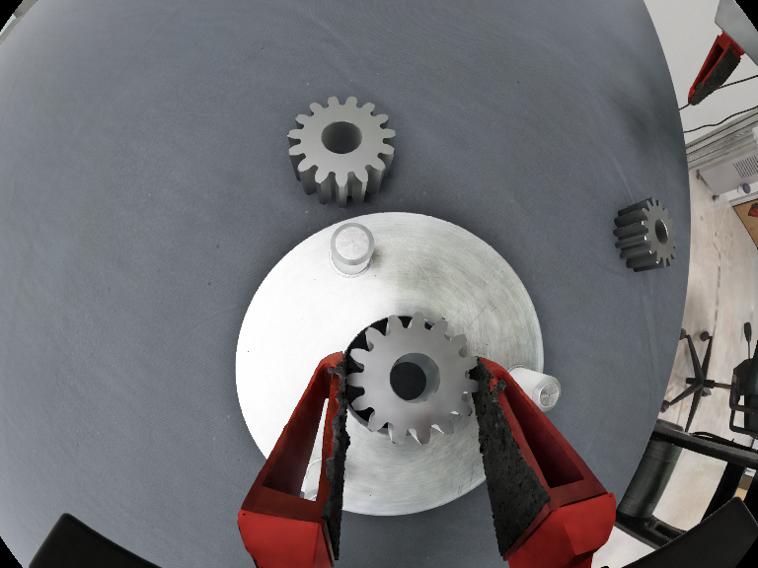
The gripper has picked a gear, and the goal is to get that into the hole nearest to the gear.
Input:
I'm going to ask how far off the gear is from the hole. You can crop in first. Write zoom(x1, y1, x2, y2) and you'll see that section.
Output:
zoom(290, 260, 550, 520)
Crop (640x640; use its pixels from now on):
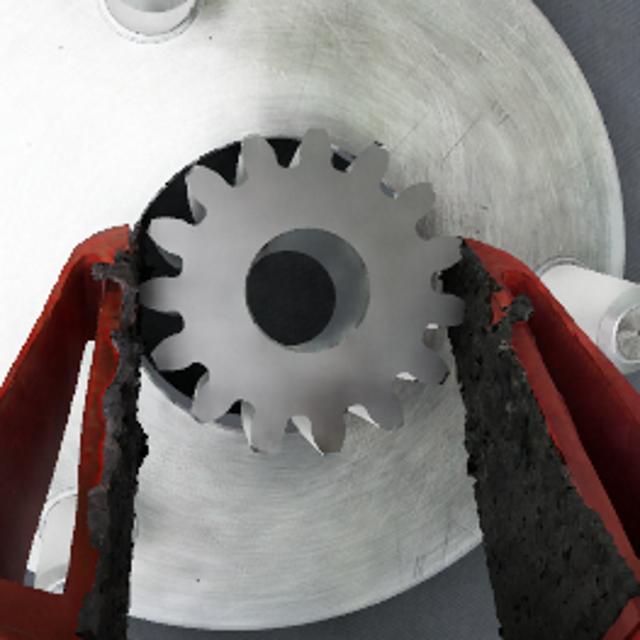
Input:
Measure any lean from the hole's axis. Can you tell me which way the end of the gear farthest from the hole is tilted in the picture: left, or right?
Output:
Left
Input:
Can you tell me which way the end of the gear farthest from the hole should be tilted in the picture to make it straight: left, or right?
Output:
Right
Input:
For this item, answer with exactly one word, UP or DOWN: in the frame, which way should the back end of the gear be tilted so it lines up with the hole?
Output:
DOWN
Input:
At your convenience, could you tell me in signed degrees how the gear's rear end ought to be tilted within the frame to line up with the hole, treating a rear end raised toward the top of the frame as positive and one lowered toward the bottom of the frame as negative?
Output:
-15°
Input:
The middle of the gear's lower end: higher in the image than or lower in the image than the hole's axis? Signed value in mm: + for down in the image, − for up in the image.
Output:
-0.5
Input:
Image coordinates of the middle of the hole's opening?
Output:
x=277, y=290
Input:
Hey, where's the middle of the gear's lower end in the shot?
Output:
x=287, y=298
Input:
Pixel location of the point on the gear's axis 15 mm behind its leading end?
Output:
x=298, y=293
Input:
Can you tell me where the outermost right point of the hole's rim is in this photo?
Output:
x=423, y=282
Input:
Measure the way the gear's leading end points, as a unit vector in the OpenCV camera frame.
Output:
[-0.02, 0.34, 0.94]
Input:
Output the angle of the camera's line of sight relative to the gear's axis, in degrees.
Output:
6°
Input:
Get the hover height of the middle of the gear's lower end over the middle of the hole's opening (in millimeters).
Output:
7.7 mm
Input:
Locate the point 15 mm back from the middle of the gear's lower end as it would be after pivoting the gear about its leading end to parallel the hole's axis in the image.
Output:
x=309, y=321
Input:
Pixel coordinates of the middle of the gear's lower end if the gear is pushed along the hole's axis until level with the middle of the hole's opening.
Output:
x=278, y=288
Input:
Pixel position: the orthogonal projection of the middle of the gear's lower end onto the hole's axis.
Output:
x=287, y=301
